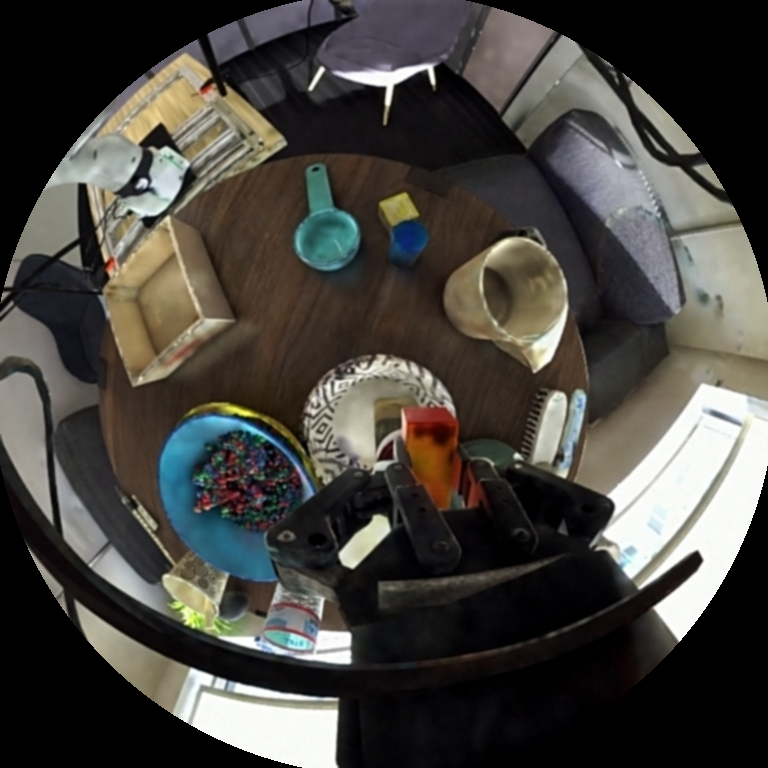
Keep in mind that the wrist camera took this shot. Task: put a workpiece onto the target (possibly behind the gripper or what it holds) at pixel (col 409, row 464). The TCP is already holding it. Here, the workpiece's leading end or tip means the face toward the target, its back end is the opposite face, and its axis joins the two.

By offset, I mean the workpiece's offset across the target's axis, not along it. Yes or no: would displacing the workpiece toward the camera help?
No
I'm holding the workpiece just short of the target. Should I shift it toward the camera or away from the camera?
I should shift it away from the camera.
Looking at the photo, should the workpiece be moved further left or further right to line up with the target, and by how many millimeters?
Further left, 11.8 mm
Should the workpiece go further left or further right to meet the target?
left
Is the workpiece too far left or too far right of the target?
right
